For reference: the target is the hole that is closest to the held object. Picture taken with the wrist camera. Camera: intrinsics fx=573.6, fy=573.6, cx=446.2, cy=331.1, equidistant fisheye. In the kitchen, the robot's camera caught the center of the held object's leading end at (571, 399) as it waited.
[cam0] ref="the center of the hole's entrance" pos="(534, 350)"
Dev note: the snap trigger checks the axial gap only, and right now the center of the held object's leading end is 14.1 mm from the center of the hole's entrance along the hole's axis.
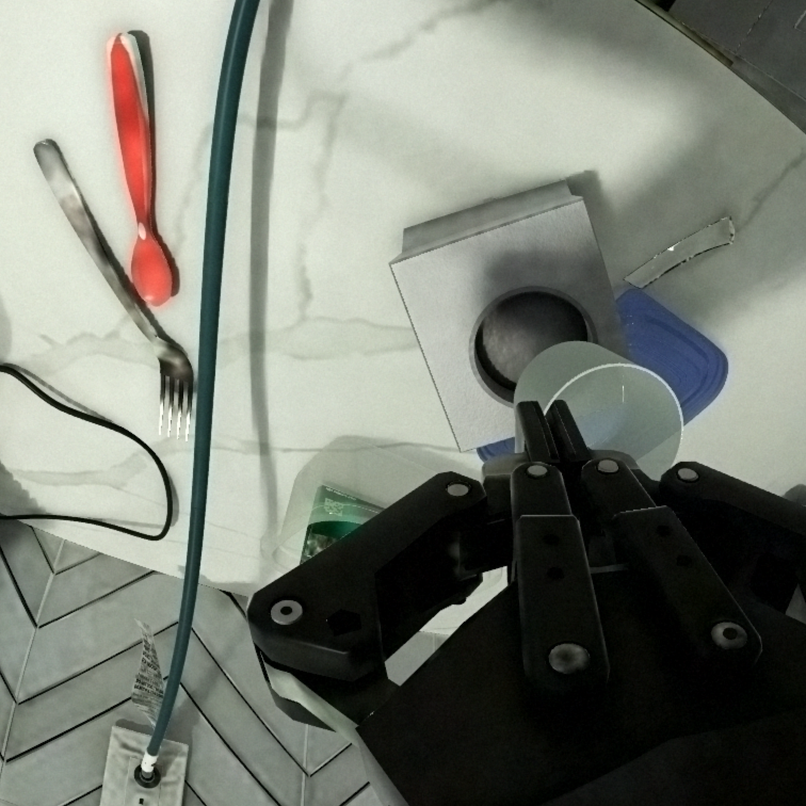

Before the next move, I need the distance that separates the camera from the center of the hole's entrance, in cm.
22.3 cm

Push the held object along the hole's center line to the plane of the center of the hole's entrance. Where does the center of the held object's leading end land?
(567, 386)

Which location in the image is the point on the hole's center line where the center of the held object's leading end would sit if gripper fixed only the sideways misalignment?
(536, 361)

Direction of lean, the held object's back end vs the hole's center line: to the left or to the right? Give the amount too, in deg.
right, 8.9 degrees

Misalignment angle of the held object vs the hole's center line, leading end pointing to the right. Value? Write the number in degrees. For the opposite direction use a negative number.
-8.9

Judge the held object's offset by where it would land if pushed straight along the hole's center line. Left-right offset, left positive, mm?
-8 mm

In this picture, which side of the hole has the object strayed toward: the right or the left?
It has strayed toward the right.

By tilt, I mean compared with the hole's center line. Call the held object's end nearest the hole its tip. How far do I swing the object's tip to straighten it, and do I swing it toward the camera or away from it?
3.4°, toward the camera

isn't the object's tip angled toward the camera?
no

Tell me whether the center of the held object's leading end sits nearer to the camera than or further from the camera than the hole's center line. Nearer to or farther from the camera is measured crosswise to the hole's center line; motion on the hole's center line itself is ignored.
further

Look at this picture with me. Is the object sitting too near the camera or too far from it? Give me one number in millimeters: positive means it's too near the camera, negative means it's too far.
-18 mm
